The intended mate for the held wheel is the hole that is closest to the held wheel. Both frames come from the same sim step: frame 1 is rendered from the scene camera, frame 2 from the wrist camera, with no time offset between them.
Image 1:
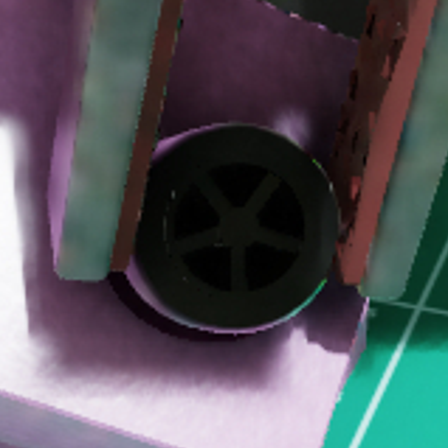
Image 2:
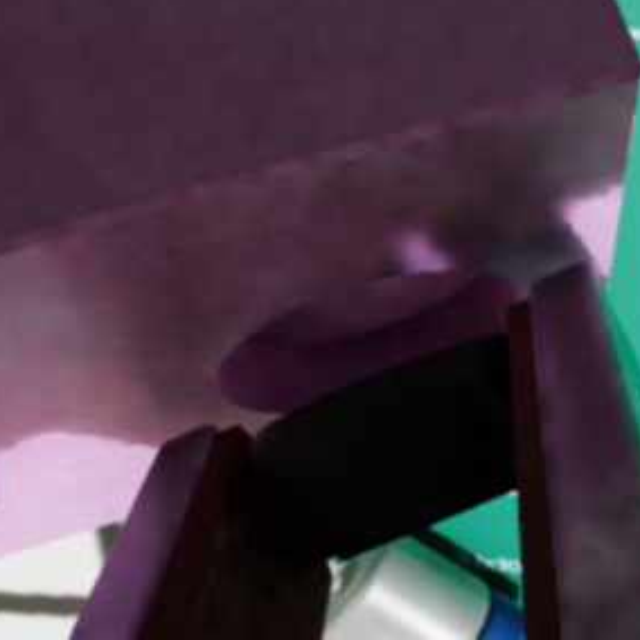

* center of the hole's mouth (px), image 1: [210, 235]
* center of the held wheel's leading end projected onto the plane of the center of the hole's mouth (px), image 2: [377, 345]
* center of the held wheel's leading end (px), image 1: [218, 228]
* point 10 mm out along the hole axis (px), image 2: [406, 459]
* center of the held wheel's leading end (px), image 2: [388, 386]
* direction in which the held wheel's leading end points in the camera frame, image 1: [-0.44, 0.04, 0.90]
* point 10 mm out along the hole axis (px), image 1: [228, 215]
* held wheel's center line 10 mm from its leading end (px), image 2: [431, 502]
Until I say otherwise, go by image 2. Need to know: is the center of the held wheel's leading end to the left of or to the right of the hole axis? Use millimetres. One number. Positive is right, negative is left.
0
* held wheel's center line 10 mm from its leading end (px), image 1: [237, 227]
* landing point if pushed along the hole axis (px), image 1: [212, 235]
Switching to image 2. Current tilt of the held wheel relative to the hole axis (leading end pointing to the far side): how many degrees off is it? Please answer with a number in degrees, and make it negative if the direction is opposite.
-13.1
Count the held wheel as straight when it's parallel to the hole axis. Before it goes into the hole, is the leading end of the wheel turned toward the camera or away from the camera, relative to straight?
toward
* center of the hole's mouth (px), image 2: [375, 347]
